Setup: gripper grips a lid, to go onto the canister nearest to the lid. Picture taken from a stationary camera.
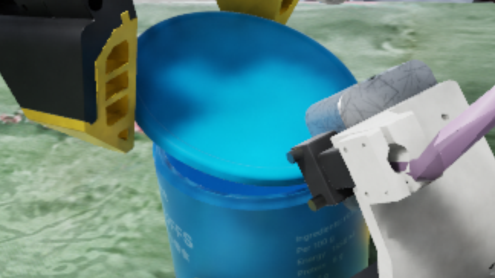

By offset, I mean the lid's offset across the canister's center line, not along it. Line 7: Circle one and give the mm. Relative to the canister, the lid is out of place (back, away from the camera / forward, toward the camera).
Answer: Forward, toward the camera, 11.0 mm
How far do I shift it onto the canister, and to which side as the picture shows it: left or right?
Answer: 4.8 mm to the right
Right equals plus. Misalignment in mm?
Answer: -4.8 mm
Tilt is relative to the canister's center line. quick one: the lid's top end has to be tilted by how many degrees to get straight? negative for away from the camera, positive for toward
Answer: -9°
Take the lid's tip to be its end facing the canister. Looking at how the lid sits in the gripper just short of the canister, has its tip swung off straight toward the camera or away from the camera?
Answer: Its tip has swung 9° away from the camera.
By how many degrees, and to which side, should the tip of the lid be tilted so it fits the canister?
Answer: 17° to the right
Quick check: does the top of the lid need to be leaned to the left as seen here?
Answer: Yes.
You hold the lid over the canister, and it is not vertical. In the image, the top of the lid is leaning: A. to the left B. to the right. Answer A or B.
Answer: B
